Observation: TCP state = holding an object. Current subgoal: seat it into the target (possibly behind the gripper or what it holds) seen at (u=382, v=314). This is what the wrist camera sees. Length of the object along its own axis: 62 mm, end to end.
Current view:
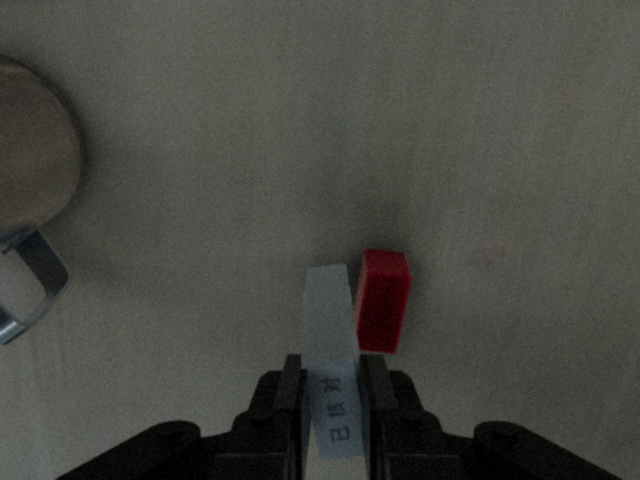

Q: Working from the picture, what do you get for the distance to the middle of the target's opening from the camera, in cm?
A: 21.2 cm

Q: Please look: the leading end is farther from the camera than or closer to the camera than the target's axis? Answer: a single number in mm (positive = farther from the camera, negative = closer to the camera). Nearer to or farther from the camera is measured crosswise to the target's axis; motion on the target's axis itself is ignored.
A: -7.6

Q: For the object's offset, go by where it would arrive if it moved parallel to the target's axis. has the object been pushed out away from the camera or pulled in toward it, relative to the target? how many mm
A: pulled in toward the camera, 7.6 mm

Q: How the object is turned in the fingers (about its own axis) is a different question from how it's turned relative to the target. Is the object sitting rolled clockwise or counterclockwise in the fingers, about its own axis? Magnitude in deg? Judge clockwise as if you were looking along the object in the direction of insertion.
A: 8 degrees counterclockwise

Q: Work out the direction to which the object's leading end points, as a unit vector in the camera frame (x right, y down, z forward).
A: [0.01, -0.37, 0.93]

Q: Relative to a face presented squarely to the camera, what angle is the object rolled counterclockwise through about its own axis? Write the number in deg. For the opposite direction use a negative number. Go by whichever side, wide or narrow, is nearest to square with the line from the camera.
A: 7

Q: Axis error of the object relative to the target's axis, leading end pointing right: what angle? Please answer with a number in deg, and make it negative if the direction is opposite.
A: -1

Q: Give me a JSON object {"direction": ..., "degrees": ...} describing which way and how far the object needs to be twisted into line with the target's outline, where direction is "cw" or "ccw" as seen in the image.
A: {"direction": "cw", "degrees": 16}

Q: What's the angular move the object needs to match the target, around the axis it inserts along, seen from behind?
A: 16 degrees clockwise

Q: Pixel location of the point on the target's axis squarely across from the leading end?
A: (382, 318)

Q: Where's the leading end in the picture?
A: (332, 305)

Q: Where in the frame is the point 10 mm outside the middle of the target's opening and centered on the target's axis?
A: (384, 328)

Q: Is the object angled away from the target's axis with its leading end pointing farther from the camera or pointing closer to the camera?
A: farther

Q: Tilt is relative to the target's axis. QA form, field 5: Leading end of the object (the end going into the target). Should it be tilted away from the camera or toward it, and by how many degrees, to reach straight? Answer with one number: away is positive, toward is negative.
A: -2°

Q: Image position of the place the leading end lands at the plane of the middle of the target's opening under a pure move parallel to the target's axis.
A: (332, 301)

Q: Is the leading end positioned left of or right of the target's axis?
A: left

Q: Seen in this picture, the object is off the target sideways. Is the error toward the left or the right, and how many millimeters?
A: Toward the left, 19.1 mm
